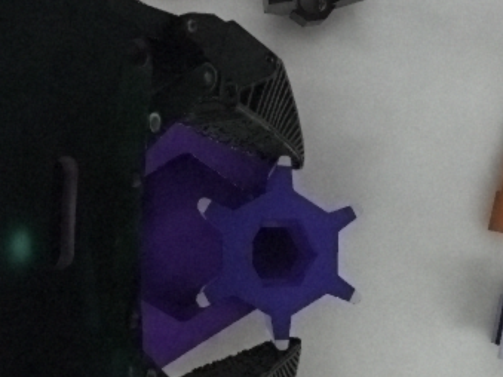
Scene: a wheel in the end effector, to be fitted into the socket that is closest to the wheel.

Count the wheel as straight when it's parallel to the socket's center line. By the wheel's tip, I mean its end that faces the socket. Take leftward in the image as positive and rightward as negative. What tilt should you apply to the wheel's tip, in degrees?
3°
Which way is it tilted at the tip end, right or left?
right
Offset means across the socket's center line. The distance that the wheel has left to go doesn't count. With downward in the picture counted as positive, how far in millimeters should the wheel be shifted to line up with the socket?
-10 mm
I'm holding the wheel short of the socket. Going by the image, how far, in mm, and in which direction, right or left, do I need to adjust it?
39 mm, left
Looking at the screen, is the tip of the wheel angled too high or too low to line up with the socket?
Too low
